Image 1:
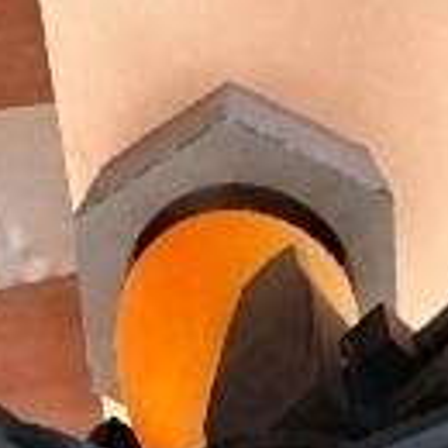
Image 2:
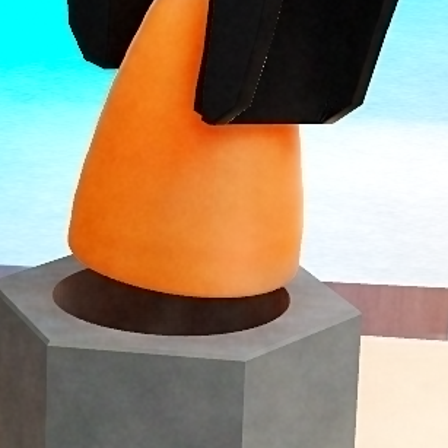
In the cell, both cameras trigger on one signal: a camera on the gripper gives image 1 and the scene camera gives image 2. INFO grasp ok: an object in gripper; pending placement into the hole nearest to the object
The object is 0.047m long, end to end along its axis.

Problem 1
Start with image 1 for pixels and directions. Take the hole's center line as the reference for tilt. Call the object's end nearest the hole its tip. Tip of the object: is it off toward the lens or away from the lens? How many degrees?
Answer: Toward the lens, 6°

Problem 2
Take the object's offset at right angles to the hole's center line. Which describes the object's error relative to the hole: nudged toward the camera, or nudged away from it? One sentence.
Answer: It's nudged away from the camera.

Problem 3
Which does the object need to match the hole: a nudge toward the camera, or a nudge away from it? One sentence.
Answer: It needs a nudge toward the camera.
